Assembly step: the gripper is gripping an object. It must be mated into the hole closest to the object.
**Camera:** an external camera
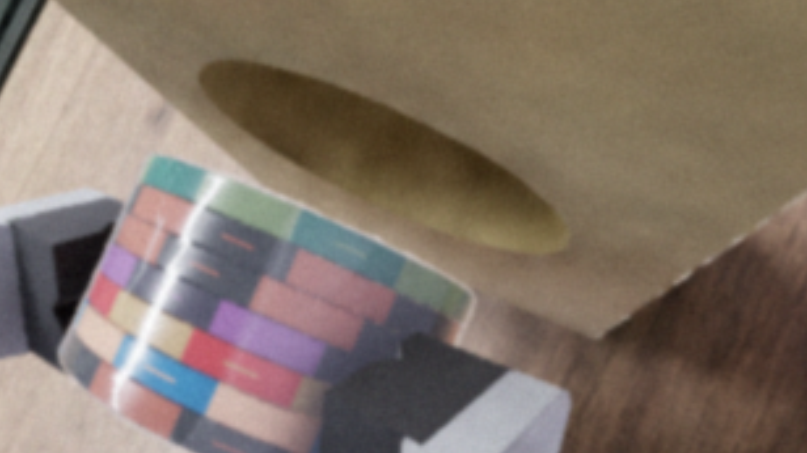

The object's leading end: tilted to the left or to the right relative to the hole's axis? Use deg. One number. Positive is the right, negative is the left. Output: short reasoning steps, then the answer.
Leading end at x=315, y=224
20 mm back along its center line: x=246, y=380
If it were straight, that would be at x=241, y=379
The difference has a component of 4.5 px to the right
At about 8.59 px/mm, that's 4.5 / 8.59 = 0.5 mm
Its tail end leans asin(0.5 / 20) = 1° that way, so its leading end points to the left
Final answer: -1
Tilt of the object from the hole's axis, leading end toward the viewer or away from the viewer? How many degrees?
2° toward
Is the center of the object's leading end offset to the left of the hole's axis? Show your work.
Leading end at x=315, y=224, hole at x=378, y=168
Gap along the axis ≈ 7.6 mm
Pushed straight in, it lands at x=342, y=166
Its miss has a component of 33.9 px to the left
Scale that way ≈ 8.86 px/mm
Offset = 33.9 / 8.86 = 3.8 mm
Final answer: Yes
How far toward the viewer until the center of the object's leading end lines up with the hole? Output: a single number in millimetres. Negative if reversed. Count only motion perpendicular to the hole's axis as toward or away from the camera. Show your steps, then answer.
Leading end at x=315, y=224, hole at x=378, y=168
Gap along the axis ≈ 7.6 mm
Pushed straight in, it lands at x=342, y=166
Its miss has a component of 13.0 px away from the viewer
Scale that way ≈ 1.9 px/mm
Offset = 13.0 / 1.9 = 6.8 mm
Final answer: 6.8
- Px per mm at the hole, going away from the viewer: 2.1
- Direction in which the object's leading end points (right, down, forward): [0.40, -0.92, 0.01]
